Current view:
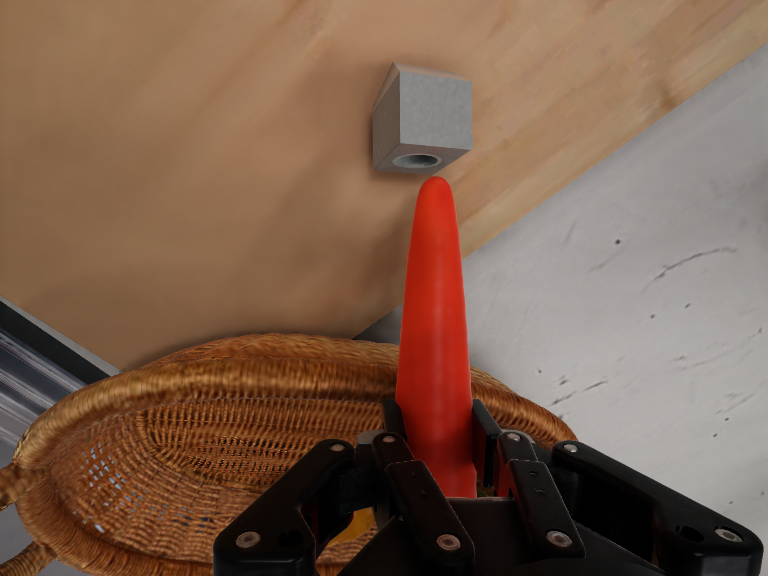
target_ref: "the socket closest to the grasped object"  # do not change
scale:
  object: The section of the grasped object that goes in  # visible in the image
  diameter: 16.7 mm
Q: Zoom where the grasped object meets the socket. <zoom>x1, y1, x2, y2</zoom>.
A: <zoom>320, 110, 540, 330</zoom>
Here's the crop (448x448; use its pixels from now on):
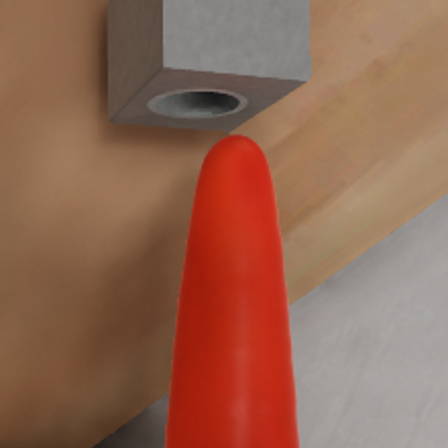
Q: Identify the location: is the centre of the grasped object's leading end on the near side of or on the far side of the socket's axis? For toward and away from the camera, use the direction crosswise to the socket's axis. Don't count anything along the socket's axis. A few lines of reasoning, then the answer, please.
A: Leading end at [234, 135], socket at [197, 104]
Gap along the axis ≈ 8.5 mm
Pushed straight in, it lands at [234, 97]
Its miss has a component of 6.0 px to the near side
Scale that way ≈ 1.33 px/mm
Offset = 6.0 / 1.33 = 4.5 mm
So: Near side
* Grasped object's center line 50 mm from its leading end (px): [237, 361]
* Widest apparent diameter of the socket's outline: 84 px
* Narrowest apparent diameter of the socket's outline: 25 px
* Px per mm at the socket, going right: 4.4
